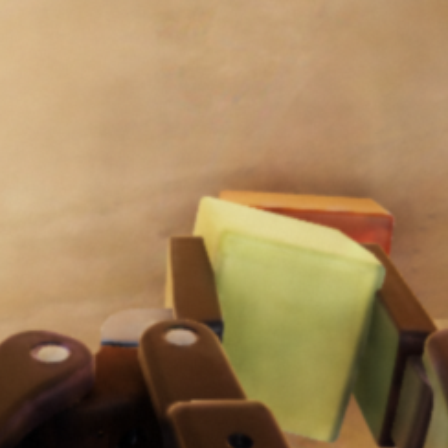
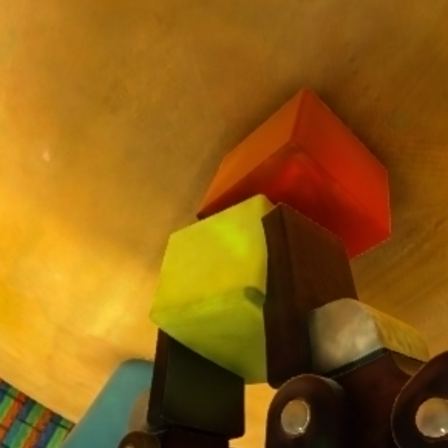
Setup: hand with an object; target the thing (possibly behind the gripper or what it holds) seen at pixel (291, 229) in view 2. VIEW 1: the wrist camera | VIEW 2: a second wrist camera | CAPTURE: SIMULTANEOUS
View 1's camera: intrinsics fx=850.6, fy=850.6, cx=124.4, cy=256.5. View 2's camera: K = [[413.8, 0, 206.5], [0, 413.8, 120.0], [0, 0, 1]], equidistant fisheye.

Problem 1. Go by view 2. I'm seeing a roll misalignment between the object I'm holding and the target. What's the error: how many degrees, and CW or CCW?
9° CW
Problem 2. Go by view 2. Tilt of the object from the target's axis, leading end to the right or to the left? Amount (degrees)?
Left, 4°
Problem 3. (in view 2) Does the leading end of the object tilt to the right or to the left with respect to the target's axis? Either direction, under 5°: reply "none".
none
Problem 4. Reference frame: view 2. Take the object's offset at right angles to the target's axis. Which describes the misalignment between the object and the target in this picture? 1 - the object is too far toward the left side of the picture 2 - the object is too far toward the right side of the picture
1
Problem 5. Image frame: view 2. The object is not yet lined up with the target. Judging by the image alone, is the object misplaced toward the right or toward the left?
Toward the left
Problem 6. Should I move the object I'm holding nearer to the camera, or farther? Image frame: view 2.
I should move it nearer.
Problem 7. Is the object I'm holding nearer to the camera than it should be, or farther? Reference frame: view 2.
It's farther than it should be.
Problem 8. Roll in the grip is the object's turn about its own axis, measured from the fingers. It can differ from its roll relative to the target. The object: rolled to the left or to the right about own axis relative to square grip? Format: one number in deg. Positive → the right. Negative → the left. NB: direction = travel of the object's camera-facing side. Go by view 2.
+8
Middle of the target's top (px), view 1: (296, 295)
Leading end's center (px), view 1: (253, 288)
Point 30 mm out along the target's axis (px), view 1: (312, 334)
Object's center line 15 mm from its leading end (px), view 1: (258, 310)
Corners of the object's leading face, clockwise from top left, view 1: (201, 194), (344, 224), (302, 378), (167, 349)
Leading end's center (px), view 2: (255, 254)
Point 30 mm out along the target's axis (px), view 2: (268, 329)
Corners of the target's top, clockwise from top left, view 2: (191, 218), (293, 138), (395, 237), (288, 294)
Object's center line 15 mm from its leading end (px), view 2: (245, 301)
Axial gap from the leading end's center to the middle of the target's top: 4.9 mm
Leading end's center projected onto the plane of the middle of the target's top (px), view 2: (259, 240)
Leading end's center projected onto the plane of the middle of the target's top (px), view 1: (252, 283)
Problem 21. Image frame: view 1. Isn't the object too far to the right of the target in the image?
No
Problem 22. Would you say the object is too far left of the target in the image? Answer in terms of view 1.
Yes
